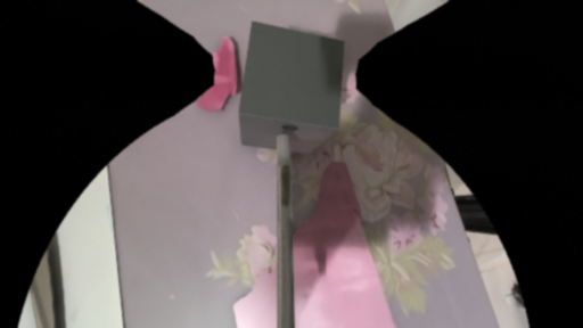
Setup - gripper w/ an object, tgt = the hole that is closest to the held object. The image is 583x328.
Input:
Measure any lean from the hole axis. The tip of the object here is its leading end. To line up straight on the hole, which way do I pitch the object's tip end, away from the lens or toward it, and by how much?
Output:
Toward the lens, 12°
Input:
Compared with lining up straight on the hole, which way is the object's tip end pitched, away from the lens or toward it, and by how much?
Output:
Away from the lens, 12°
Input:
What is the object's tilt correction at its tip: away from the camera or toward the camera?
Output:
The tip needs 12° toward the camera.
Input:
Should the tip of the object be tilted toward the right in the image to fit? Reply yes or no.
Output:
yes
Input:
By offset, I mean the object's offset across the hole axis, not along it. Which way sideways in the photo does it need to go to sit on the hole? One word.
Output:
right
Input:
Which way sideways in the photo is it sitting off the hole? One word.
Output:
left
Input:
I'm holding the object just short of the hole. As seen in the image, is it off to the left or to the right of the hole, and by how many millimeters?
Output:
To the left, 3.3 mm
